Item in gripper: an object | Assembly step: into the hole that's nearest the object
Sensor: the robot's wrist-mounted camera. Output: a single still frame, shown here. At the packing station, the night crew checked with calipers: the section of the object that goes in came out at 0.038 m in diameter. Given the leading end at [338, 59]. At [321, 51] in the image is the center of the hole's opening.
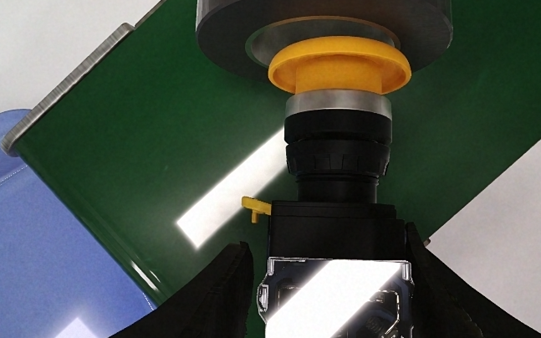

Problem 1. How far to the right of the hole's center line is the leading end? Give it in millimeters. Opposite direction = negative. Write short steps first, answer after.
Leading end at [338, 59], hole at [321, 51]
Gap along the axis ≈ 2.1 mm
Pushed straight in, it lands at [338, 52]
Its miss has a component of 16.5 px to the right
Scale that way ≈ 3.66 px/mm
Offset = 16.5 / 3.66 = 4.5 mm
=> 4.5
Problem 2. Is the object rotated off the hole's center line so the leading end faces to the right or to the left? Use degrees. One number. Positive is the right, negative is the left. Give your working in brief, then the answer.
Leading end at [338, 59]
50 mm back along its center line: [336, 248]
If it were straight, that would be at [338, 248]
The difference has a component of 3.0 px to the left
At about 4.0 px/mm, that's 3.0 / 4.0 = 0.8 mm
Its rear end leans asin(0.8 / 50) = 1° that way, so its leading end points to the right
=> 1
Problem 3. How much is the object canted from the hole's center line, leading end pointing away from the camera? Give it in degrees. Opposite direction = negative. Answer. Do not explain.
1
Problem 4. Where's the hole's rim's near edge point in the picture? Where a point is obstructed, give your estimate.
[320, 19]
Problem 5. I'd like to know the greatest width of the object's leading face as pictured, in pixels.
131 px
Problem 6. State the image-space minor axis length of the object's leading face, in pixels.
51 px
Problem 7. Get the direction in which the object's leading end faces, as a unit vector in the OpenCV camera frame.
[0.03, -0.98, 0.20]
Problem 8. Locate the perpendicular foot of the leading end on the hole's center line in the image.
[321, 59]
